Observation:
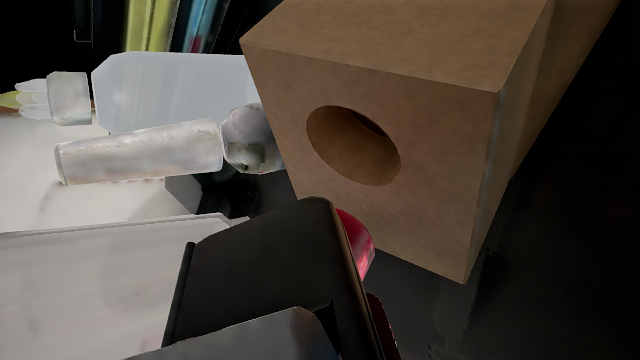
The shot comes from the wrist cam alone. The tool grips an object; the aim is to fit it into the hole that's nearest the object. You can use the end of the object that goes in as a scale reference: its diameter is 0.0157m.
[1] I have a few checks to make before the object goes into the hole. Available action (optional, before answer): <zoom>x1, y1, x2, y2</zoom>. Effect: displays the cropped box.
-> <zoom>240, 100, 490, 350</zoom>
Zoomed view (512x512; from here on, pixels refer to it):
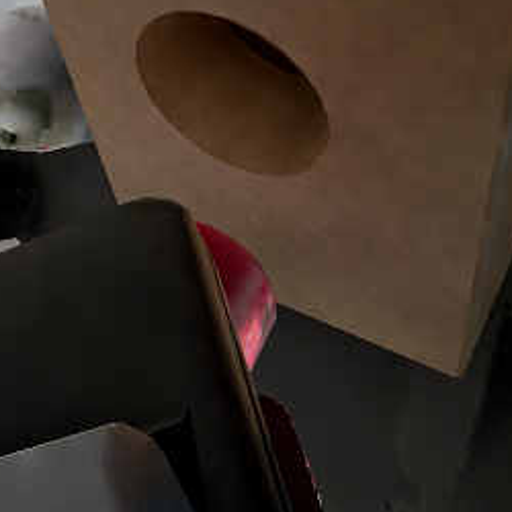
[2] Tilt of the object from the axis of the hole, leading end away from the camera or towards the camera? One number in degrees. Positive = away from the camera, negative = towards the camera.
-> +8
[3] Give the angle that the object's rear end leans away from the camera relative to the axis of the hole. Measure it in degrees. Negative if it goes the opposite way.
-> -8
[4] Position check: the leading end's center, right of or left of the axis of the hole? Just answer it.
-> Right
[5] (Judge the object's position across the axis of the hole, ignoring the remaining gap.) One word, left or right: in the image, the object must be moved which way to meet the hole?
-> left
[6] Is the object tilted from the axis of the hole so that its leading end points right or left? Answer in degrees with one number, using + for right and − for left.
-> +3
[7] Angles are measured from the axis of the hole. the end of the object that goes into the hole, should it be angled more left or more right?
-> left
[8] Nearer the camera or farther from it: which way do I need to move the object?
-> Nearer the camera.
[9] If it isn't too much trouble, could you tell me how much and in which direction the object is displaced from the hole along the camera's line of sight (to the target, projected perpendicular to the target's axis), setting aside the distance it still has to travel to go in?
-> 9.5 mm away from the camera
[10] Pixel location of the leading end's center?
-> [211, 268]
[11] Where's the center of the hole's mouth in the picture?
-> [228, 99]
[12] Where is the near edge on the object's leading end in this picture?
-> [241, 231]
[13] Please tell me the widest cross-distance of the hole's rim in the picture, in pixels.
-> 223 px
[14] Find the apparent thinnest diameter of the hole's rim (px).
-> 127 px
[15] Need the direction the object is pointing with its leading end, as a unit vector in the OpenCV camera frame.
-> [0.53, -0.60, 0.60]
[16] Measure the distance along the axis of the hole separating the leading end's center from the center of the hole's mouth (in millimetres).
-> 8.6 mm
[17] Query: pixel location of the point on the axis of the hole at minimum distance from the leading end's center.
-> [171, 176]
